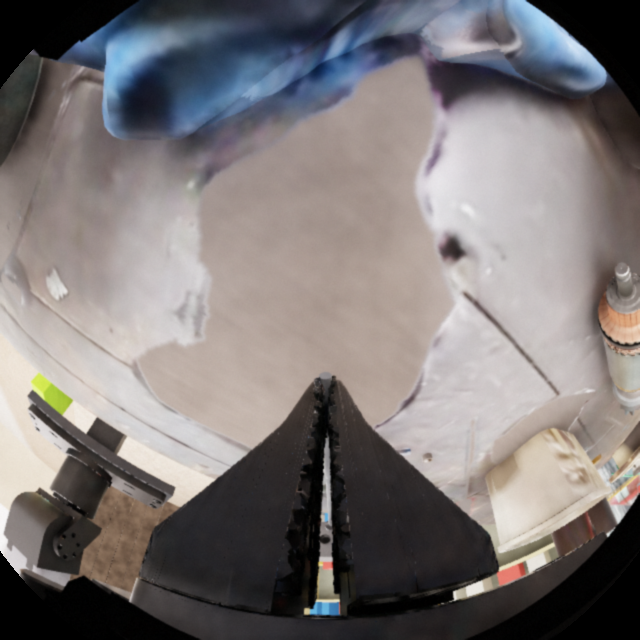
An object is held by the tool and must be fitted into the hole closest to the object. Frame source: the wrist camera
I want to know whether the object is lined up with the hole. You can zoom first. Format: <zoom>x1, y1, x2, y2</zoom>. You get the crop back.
<zoom>290, 470, 390, 570</zoom>
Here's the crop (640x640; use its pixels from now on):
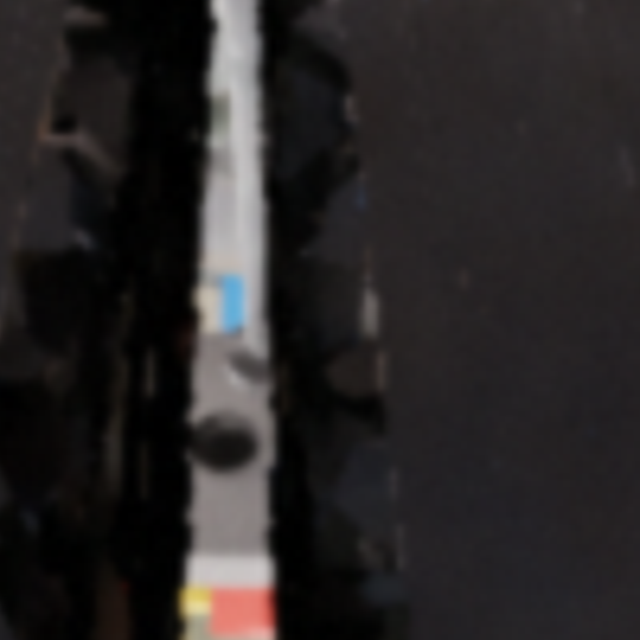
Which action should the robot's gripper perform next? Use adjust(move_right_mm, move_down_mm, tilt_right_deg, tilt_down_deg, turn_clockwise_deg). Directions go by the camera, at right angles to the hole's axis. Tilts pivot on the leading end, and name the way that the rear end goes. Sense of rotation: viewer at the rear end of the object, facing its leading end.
adjust(-6.3, -2.0, 0, 7, 0)
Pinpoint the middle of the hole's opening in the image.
(223, 442)
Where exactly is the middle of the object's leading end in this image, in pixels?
(267, 365)
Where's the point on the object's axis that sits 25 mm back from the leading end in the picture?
(260, 263)
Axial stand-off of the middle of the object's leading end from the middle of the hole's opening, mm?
Unclear from nearly end-on: roughly 24 to 48 mm. A side view would settle it.
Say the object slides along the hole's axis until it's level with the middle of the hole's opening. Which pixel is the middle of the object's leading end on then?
(277, 455)
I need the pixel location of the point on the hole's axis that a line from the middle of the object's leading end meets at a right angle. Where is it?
(202, 349)
